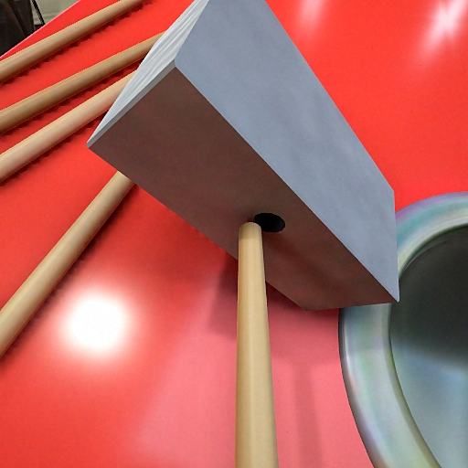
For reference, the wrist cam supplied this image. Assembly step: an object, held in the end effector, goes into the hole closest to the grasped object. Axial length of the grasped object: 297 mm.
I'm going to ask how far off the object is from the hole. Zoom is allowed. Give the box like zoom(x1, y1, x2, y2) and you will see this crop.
zoom(110, 170, 360, 420)
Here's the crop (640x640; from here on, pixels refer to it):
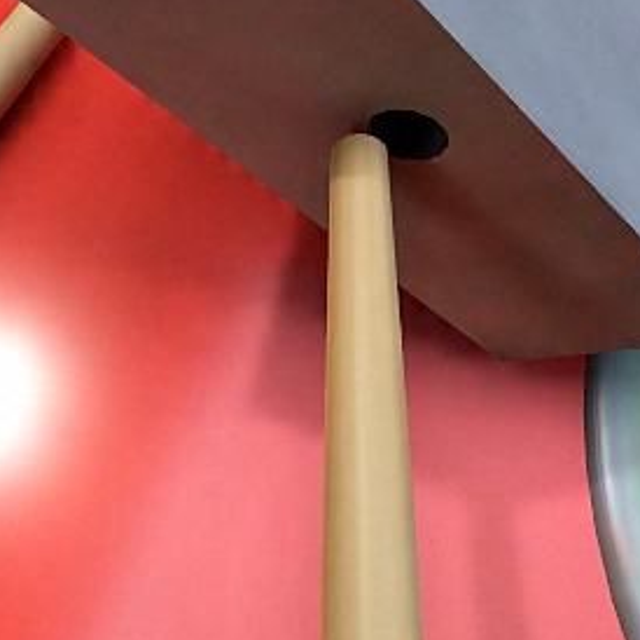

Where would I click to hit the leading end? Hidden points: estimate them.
(358, 146)

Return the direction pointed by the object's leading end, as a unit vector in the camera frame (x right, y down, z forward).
[0.01, -0.82, 0.57]

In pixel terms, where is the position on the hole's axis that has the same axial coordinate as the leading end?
(402, 156)

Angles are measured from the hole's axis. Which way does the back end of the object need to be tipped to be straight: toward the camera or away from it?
The back end needs to be tipped away from the camera.

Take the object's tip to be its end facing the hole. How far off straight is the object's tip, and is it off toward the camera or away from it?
2.5°, away from the camera

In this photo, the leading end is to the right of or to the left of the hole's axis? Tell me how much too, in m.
0.0034 m left

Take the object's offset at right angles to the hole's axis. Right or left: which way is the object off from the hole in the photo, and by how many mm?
Left, 3.4 mm

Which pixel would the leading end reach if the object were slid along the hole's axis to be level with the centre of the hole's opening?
(363, 125)

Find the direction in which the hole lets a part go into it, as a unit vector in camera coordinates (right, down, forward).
[0.22, -0.81, 0.54]

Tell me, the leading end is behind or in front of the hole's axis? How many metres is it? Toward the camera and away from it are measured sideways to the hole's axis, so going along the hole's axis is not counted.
0.0001 m in front

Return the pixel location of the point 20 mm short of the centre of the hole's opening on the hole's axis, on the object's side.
(355, 386)

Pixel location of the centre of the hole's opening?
(406, 136)
